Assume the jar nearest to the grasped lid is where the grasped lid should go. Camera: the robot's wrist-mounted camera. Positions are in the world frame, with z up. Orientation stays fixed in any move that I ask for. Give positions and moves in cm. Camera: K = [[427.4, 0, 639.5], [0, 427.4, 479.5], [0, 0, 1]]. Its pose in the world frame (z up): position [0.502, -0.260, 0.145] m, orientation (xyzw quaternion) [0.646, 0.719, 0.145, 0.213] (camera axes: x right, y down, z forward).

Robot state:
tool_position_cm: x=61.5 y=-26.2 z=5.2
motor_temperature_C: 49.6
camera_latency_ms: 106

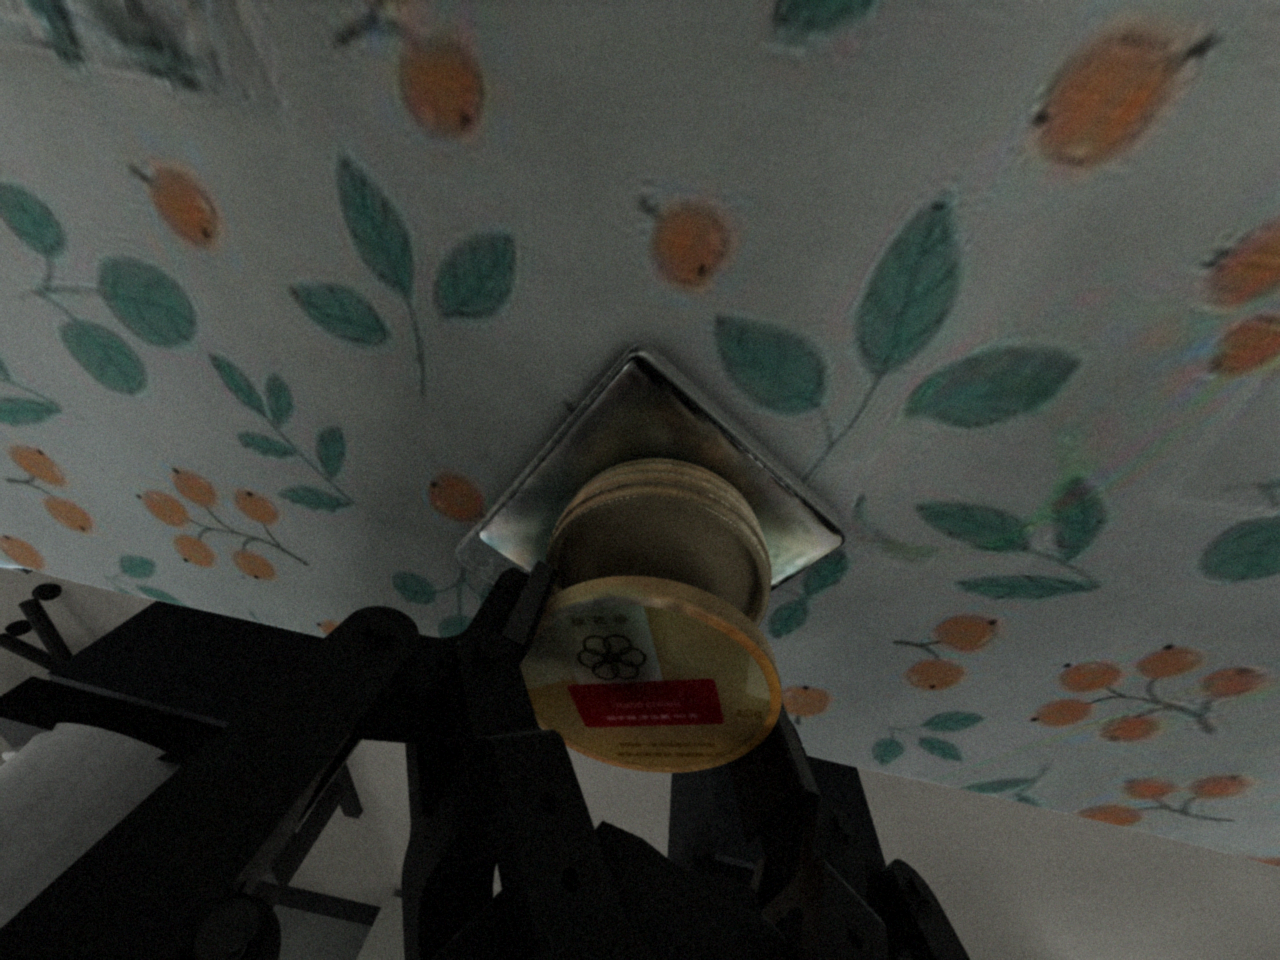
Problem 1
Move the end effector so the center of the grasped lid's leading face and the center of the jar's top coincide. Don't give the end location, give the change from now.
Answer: x=-1.2 y=0.0 z=-2.1

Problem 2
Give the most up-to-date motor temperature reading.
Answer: 49.6 C

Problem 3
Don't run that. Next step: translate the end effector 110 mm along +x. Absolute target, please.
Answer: x=72.5 y=-26.2 z=5.2
